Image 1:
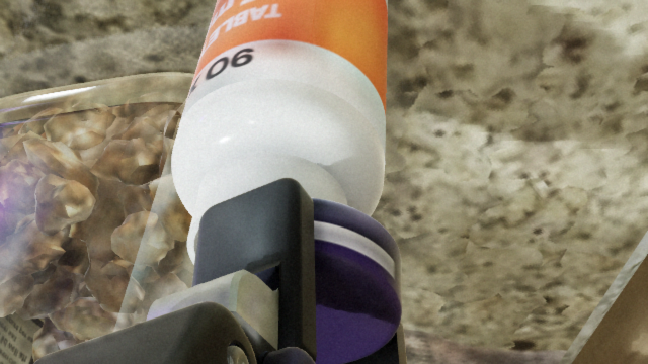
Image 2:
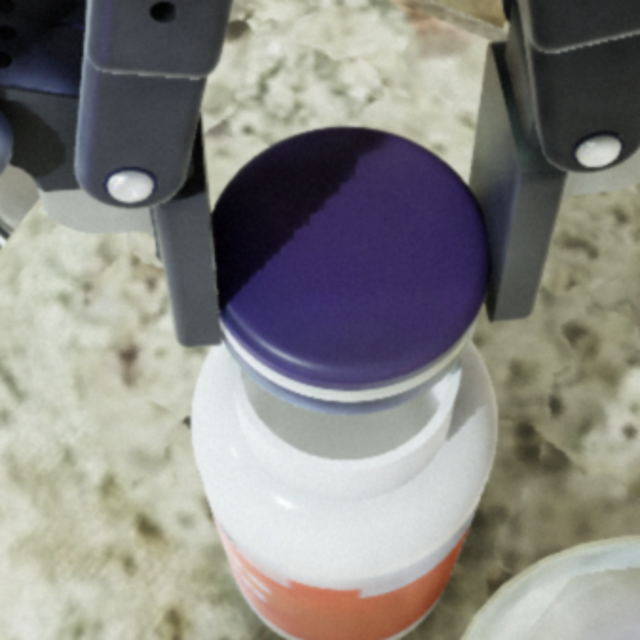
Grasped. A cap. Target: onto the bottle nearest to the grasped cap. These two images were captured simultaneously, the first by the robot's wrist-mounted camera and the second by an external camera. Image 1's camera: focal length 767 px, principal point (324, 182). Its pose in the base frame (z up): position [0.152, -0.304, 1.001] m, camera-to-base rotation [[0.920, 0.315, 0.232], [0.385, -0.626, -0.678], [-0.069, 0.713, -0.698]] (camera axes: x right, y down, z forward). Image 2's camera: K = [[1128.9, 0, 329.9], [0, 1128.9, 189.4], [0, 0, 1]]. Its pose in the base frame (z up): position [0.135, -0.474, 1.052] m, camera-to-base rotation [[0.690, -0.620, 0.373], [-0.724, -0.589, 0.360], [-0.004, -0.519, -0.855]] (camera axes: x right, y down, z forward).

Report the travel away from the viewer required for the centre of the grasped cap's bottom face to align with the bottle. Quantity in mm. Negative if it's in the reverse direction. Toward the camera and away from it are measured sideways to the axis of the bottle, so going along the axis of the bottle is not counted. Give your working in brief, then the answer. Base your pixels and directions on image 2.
Image 2: leading end at (345, 287), bottle at (345, 357)
Image 1: leading end at (305, 258), bottle at (265, 254)
Let g be the gap along the axis, d the offset away from image 2's camera, and s the offset to the right in image 2
s ≈ -0.1 mm
In image 2 it looks 10.2 mm out along the axis: 0.39 g + 0.92 d = 10.2
In image 1 it looks -0.3 mm out along the axis: 0.78 g - 0.29 d + 0.55 s = -0.3
Solving: g = 3.3 mm, d = 9.7 mm
=> -9.7
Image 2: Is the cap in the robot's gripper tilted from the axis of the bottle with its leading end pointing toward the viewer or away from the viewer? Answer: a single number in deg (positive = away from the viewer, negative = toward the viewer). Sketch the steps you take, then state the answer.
If it were straight, the cap would be seen about 26° from end-on
It's seen about 26° from end-on
Its back end leans 26 - 26 = 0°
=> 0
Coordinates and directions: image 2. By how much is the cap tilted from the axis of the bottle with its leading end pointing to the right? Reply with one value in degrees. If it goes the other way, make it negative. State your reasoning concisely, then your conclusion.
Leading end at (345, 287)
10 mm back along its center line: (348, 257)
If it were straight, that would be at (346, 256)
The difference has a component of 1.7 px to the right
At about 7.07 px/mm, that's 1.7 / 7.07 = 0.2 mm
Its back end leans asin(0.2 / 10) = 1° that way, so its leading end points to the left
=> -1
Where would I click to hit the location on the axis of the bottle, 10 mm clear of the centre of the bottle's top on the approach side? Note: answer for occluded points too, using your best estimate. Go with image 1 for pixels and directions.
(259, 291)
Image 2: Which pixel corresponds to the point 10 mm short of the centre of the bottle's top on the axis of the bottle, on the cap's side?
(345, 329)
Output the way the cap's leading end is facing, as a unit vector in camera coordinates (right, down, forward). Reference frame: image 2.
[-0.02, 0.51, 0.86]
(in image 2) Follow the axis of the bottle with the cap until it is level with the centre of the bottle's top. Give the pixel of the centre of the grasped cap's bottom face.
(345, 297)
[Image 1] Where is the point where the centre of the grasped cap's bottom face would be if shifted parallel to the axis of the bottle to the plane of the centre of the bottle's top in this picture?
(307, 246)
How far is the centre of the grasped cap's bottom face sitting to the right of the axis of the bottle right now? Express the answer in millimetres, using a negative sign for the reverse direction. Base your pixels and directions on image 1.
+8.7
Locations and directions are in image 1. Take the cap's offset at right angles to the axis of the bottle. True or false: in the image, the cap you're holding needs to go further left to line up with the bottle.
True
